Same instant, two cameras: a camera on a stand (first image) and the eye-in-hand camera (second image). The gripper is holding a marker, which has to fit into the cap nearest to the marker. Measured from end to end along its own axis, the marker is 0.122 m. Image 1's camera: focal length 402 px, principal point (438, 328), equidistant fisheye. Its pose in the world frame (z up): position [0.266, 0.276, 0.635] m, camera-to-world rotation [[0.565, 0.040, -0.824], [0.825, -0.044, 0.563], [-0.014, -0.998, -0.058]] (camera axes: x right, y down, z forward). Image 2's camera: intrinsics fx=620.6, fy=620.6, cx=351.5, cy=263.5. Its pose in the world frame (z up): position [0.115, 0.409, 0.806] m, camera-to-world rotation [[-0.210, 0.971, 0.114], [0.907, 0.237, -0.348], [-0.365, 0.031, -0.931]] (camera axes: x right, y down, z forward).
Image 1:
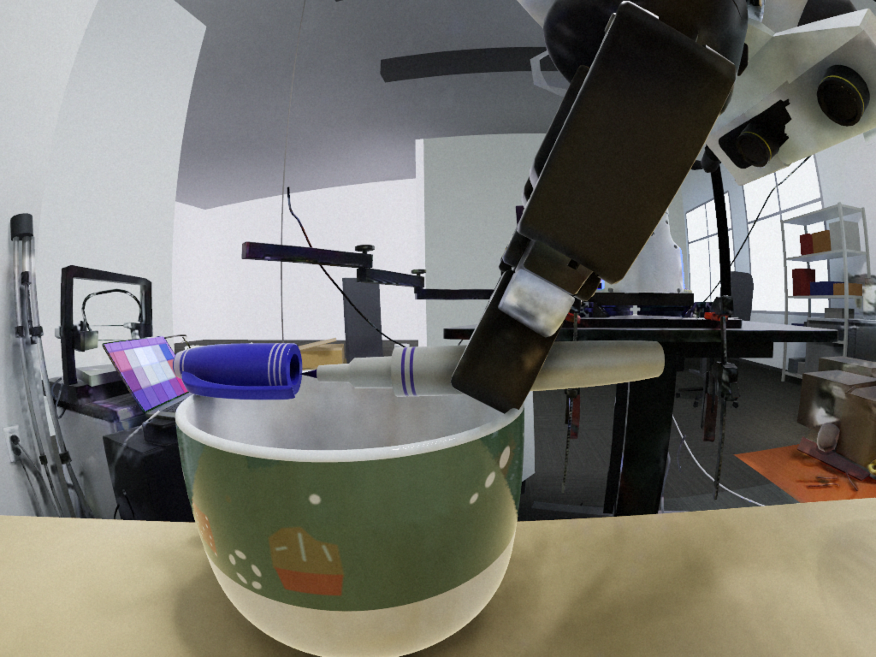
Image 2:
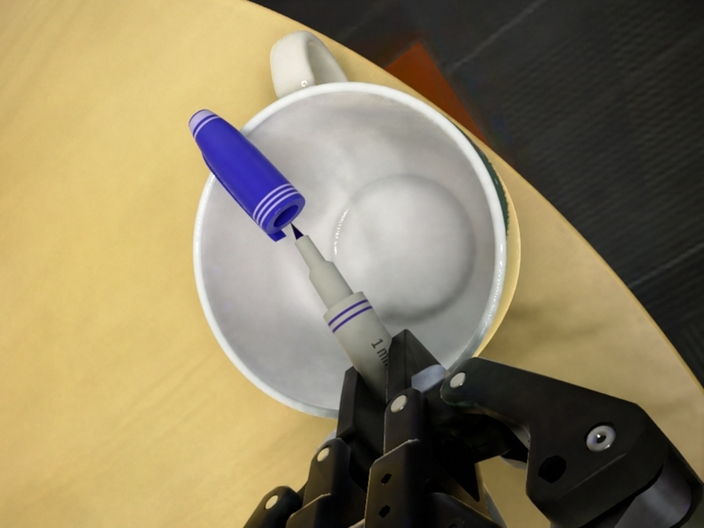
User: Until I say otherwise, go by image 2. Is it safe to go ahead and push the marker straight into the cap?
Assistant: Not yet. Tilt the marker's rear end 9 degrees right, pivoting on its leading end. Then guide it straight in.
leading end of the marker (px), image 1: (299, 373)
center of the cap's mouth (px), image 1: (294, 369)
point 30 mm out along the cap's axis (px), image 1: (379, 371)
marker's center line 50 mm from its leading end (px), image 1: (442, 370)
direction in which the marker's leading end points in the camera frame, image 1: [-0.99, 0.05, 0.11]
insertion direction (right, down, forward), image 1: [-1.00, -0.01, -0.03]
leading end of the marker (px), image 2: (289, 221)
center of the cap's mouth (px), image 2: (285, 216)
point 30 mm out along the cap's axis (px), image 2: (342, 279)
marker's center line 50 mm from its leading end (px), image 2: (367, 342)
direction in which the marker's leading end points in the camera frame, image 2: [-0.54, -0.81, 0.22]
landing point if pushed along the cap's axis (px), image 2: (286, 217)
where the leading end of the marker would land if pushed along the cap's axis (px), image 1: (294, 373)
